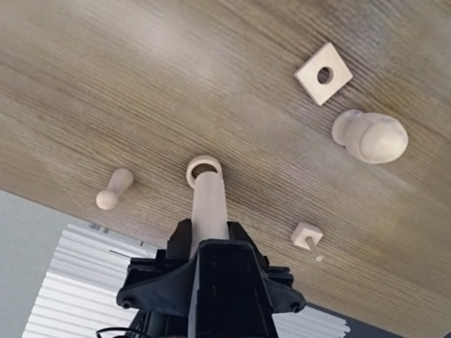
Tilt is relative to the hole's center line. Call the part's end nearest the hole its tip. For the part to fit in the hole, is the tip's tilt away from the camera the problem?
No
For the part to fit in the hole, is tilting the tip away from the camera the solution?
Yes
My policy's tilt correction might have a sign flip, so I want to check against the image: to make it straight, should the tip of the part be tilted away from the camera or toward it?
The tip should be tilted away from the camera.
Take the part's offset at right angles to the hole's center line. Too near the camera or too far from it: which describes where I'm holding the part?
Too near the camera.
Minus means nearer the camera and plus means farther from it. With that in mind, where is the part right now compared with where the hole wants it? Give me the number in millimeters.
-5.6 mm
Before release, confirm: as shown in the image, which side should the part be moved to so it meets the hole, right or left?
Left
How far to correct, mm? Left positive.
5.1 mm
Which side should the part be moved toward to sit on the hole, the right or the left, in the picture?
left
